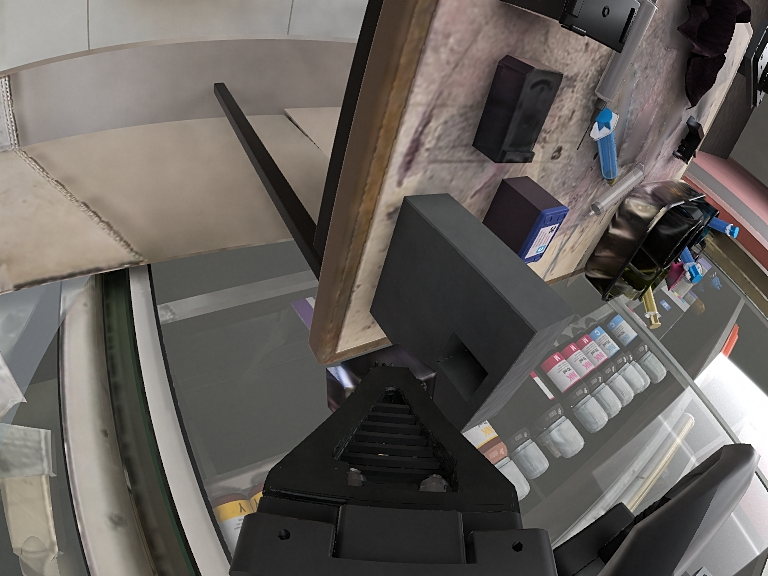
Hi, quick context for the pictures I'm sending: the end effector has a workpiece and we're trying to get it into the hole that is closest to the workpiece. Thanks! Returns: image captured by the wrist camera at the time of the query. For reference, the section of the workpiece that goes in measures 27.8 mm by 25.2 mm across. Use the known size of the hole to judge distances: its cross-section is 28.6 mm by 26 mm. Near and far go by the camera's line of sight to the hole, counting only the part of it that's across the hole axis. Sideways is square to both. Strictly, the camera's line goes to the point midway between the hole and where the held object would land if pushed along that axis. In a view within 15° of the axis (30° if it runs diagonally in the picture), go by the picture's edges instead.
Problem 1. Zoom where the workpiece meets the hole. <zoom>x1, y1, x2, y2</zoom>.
<zoom>360, 300, 520, 460</zoom>
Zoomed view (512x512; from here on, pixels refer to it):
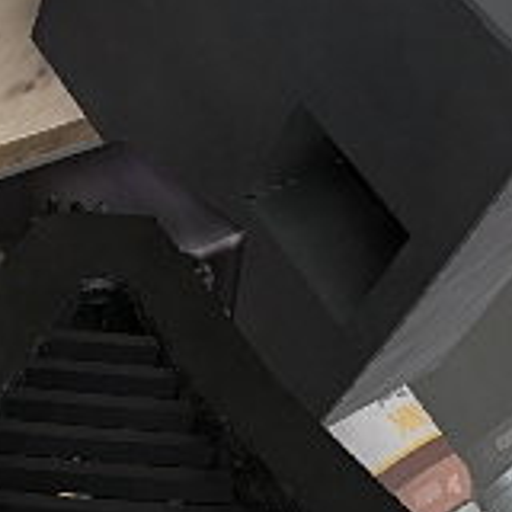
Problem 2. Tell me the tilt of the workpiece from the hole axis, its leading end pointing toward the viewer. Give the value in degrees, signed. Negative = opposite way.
-1
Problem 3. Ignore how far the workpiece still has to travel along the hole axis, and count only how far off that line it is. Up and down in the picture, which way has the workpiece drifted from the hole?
Up
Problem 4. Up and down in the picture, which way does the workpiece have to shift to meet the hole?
Down
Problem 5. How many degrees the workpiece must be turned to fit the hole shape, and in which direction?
21° clockwise
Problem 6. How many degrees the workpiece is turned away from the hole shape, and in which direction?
21° counterclockwise
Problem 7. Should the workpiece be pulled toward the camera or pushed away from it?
pushed
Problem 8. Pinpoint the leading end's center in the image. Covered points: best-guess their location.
[174, 252]
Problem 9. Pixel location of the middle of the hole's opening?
[322, 216]
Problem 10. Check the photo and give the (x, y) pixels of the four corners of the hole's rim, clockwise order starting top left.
[298, 98], [410, 235], [343, 329], [244, 199]
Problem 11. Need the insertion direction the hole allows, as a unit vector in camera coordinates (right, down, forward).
[0.83, -0.19, 0.52]
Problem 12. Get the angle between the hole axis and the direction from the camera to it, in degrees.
52
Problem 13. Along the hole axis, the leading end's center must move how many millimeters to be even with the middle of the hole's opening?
29.7 mm
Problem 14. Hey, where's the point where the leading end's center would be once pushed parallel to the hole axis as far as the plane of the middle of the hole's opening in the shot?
[326, 191]
